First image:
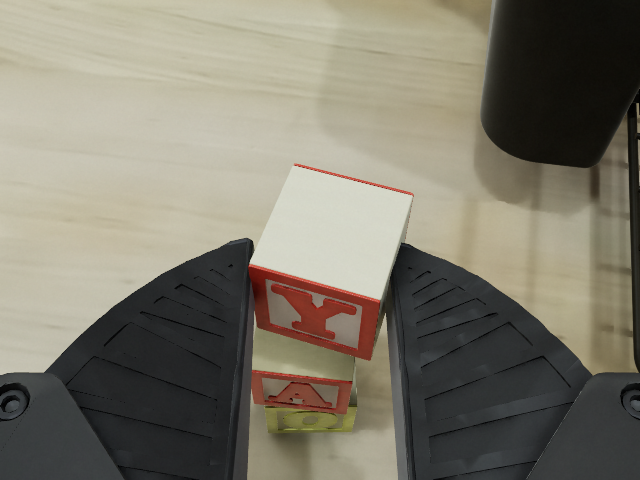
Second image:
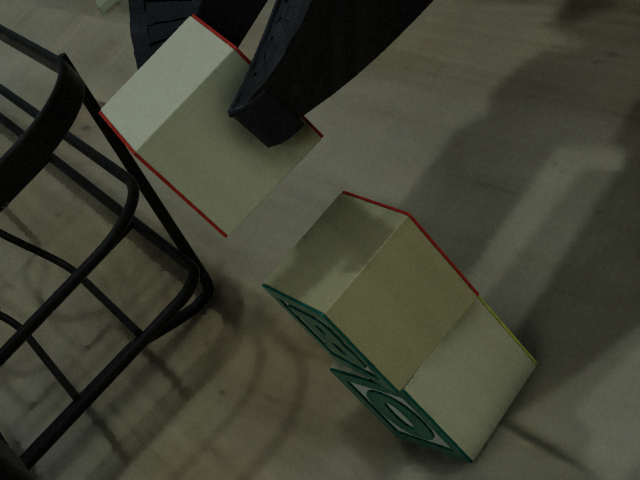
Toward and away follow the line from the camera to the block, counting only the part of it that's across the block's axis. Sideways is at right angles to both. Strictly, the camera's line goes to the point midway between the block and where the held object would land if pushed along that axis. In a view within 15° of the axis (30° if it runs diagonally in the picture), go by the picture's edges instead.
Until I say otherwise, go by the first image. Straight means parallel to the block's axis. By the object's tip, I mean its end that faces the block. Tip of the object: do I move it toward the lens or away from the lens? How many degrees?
Away from the lens, 3.5°
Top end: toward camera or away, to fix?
toward
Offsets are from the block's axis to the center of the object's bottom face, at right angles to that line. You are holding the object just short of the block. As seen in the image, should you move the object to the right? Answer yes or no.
No
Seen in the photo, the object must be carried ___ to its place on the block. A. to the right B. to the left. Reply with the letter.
B
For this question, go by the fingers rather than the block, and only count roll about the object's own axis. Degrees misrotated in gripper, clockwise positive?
+18.3°
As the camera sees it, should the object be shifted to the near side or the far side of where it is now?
the far side
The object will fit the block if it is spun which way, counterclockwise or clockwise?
counterclockwise
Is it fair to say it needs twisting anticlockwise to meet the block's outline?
Yes
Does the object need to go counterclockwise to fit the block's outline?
Yes
